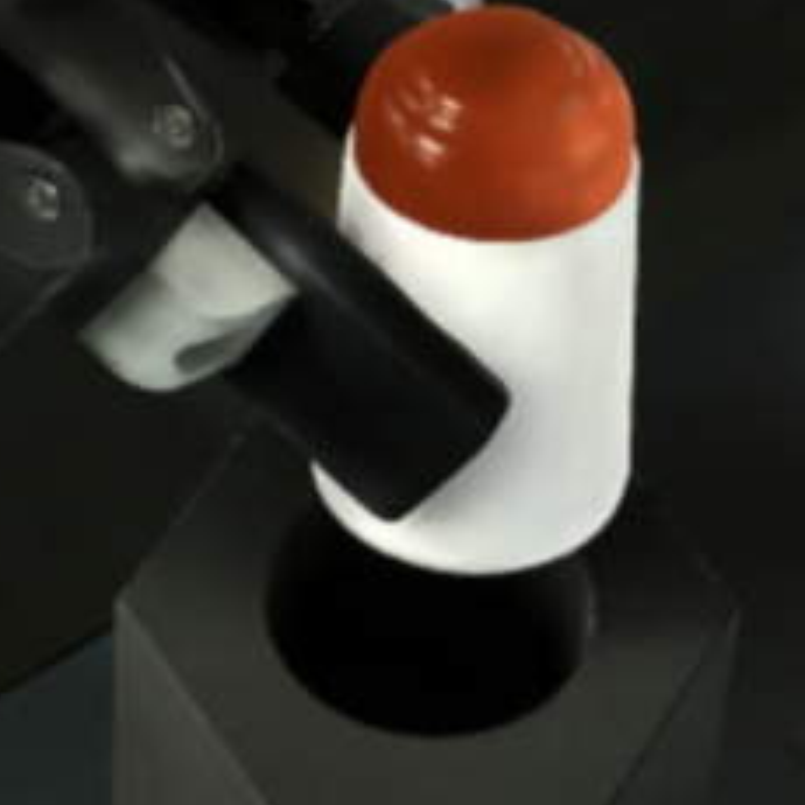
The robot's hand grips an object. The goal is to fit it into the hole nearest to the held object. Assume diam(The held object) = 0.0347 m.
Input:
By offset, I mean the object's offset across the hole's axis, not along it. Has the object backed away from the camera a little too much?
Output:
Yes

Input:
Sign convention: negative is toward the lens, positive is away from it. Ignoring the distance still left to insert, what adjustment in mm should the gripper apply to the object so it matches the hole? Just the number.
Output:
-9

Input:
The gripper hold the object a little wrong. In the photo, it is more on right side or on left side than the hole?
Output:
Right side

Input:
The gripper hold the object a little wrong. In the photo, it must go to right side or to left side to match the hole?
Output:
Left side

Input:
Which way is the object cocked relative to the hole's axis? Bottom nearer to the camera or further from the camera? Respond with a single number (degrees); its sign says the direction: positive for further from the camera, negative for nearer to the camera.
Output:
-8.4

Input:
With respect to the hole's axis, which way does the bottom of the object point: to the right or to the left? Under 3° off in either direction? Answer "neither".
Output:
neither

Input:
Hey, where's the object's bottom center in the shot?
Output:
x=468, y=476

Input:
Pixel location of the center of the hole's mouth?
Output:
x=429, y=601

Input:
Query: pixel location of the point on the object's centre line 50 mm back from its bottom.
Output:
x=495, y=121

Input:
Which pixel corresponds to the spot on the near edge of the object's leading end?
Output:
x=458, y=582

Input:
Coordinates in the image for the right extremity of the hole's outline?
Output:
x=594, y=616

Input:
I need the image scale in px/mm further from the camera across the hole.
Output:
7.3

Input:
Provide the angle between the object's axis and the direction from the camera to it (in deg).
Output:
46.8°

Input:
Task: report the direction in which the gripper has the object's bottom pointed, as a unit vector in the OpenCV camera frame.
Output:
[-0.06, 0.73, 0.68]

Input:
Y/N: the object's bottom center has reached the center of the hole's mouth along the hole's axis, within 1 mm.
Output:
no

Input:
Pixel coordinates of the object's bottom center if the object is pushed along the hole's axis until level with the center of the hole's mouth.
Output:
x=462, y=536

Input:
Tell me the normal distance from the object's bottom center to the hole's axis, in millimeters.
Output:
10 mm
